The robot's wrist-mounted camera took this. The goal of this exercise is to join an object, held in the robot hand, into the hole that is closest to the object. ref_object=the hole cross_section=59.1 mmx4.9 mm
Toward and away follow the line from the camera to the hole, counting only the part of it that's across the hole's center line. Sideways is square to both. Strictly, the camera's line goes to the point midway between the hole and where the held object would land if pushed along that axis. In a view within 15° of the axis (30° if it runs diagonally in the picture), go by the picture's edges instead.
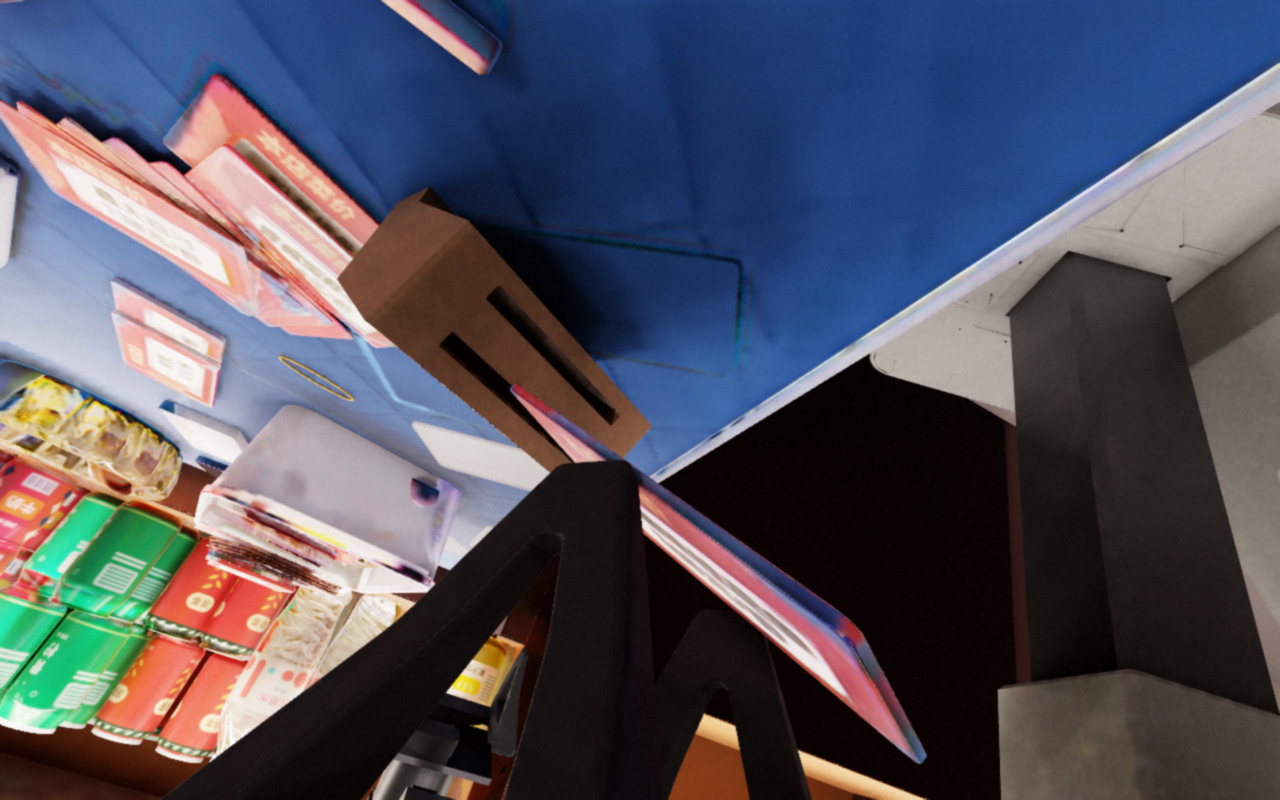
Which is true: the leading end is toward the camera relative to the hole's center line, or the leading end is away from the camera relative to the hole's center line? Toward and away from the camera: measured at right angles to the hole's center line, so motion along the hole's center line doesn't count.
away

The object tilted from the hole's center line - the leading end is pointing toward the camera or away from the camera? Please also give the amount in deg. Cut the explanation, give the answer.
toward, 0.3 degrees

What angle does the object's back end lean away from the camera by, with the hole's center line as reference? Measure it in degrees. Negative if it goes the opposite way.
+0.3

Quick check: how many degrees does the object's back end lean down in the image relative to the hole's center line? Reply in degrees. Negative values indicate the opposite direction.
-3.4

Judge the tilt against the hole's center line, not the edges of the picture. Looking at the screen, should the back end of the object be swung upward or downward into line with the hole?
downward

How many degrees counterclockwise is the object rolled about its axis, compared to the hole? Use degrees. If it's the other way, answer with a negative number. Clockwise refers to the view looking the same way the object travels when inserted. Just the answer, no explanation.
-5.0

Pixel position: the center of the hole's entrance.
(520, 405)

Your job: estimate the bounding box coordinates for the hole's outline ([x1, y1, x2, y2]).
[438, 331, 585, 465]

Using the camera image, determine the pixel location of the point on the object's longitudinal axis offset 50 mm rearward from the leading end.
(707, 562)

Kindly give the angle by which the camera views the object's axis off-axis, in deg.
39.2 degrees

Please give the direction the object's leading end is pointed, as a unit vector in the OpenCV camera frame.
[-0.58, -0.32, 0.75]

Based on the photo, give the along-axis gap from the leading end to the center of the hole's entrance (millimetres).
28.2 mm

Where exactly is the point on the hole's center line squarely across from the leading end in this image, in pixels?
(564, 447)

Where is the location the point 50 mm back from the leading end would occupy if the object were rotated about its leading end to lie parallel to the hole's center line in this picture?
(696, 574)

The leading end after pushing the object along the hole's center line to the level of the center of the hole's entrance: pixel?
(530, 414)
